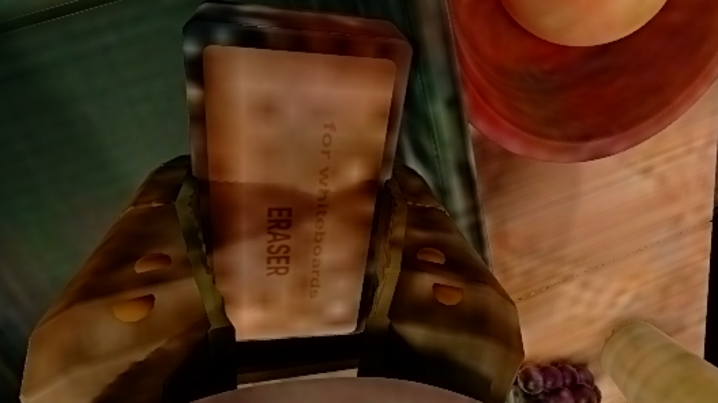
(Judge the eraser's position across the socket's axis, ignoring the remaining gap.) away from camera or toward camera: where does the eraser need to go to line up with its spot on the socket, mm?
away from camera, 2 mm

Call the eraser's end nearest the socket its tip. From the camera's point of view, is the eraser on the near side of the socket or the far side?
The near side.

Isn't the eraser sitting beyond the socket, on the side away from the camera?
No

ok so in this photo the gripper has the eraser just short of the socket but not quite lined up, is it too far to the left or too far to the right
too far to the left

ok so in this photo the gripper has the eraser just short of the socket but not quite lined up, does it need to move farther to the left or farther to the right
farther to the right

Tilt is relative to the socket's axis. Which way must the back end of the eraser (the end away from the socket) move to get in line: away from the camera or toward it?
Toward it

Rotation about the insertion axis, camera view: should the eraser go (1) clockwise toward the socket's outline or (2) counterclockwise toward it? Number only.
2

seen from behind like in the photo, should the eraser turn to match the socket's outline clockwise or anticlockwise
anticlockwise
